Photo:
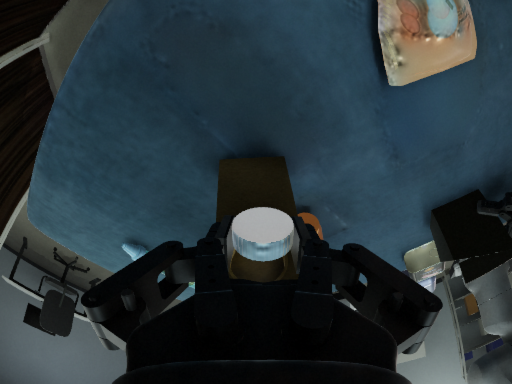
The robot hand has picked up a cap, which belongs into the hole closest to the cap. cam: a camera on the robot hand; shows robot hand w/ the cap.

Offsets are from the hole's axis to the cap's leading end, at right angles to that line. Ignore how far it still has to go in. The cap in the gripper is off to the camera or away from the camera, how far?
Away from the camera, 4.2 mm.
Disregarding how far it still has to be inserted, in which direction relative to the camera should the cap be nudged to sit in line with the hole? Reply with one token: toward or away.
toward
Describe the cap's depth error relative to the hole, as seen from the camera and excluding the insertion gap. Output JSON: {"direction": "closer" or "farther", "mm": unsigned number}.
{"direction": "farther", "mm": 4.2}
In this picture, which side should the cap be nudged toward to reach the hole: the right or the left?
It should be nudged toward the left.
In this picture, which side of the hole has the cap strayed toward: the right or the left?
It has strayed toward the right.
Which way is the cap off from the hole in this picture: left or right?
right
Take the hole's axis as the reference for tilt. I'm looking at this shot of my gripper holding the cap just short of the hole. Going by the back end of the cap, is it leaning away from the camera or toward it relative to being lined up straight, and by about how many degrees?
Away from the camera, 20.7°
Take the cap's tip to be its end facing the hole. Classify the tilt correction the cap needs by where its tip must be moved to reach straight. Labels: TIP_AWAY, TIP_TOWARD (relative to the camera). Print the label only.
TIP_AWAY
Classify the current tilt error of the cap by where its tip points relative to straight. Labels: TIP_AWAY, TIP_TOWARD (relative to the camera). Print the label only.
TIP_TOWARD
